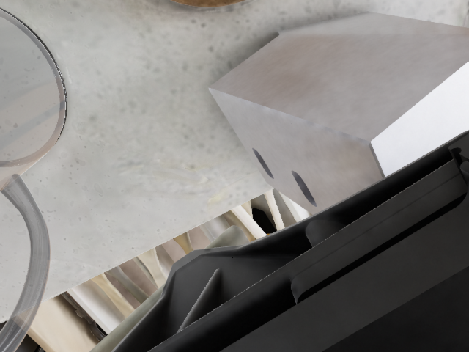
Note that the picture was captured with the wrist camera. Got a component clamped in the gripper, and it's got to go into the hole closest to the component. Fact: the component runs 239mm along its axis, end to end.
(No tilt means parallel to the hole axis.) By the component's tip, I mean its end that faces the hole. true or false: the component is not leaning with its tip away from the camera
false
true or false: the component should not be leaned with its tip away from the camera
true
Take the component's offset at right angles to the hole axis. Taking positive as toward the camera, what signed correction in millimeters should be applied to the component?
-6.9 mm
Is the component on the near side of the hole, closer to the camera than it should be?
Yes
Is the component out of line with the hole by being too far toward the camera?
Yes
